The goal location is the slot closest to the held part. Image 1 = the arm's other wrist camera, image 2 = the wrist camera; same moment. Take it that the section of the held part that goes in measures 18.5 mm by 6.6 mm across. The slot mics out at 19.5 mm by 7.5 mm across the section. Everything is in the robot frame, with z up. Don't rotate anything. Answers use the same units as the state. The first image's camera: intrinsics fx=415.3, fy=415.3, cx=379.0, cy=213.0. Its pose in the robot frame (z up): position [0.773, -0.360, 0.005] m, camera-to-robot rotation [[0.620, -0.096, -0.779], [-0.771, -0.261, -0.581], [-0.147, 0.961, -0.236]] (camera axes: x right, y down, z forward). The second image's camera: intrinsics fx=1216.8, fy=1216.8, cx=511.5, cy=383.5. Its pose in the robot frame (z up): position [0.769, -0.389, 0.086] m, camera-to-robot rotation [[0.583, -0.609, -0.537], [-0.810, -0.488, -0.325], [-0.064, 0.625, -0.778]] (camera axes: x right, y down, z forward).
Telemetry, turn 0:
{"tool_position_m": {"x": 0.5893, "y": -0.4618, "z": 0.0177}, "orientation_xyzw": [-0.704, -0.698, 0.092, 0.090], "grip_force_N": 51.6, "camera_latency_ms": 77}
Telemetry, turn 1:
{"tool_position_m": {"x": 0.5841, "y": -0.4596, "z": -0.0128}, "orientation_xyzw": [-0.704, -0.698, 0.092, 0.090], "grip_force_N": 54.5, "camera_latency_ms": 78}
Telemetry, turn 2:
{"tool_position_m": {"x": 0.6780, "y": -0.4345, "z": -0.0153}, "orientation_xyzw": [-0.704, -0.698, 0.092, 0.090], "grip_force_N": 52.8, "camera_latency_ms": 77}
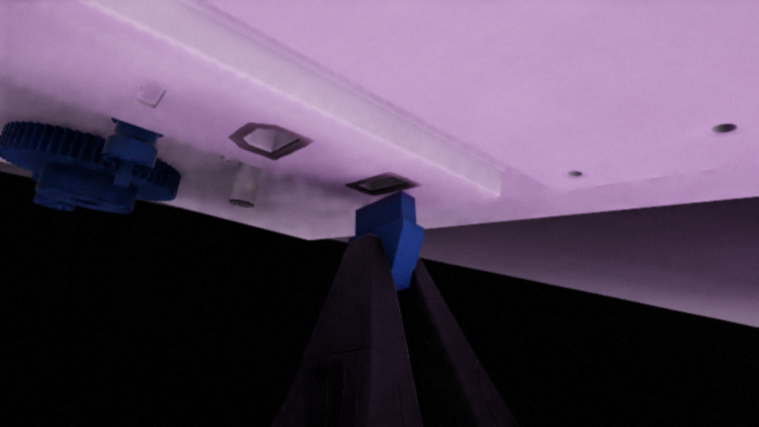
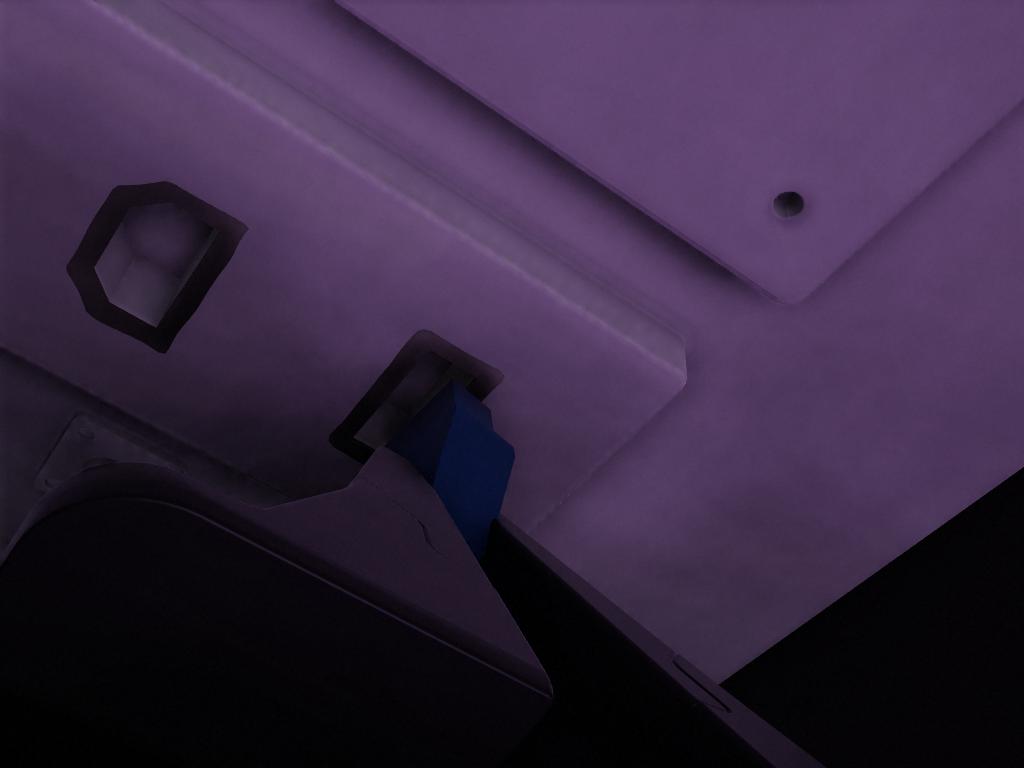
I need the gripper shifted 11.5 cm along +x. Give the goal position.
{"x": 0.7930, "y": -0.4345, "z": -0.0153}
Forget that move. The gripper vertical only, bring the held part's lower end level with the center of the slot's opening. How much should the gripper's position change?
{"x": 0.0000, "y": 0.0000, "z": -0.0055}
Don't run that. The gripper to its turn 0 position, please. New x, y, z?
{"x": 0.5893, "y": -0.4618, "z": 0.0177}
